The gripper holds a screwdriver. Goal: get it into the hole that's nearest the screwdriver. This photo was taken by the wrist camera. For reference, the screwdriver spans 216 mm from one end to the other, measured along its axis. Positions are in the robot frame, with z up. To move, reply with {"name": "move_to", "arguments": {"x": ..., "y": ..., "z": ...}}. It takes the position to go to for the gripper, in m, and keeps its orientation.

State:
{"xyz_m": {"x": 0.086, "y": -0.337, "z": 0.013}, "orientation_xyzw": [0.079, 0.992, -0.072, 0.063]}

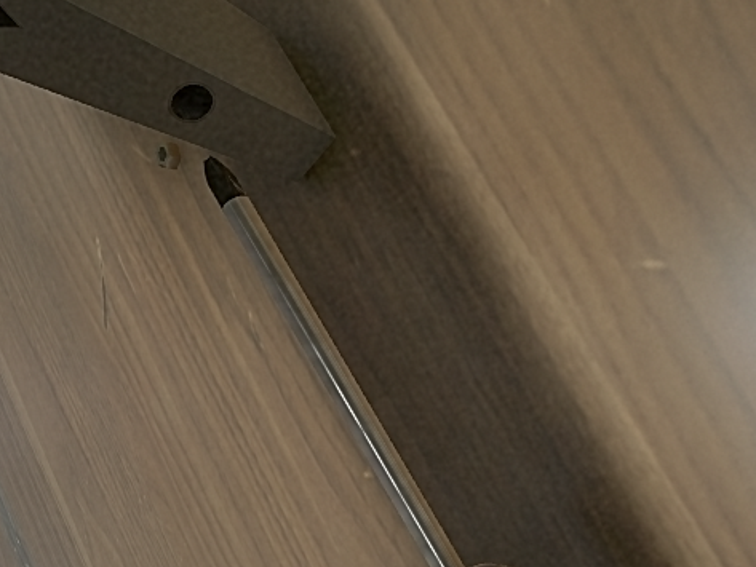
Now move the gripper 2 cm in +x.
{"name": "move_to", "arguments": {"x": 0.106, "y": -0.337, "z": 0.013}}
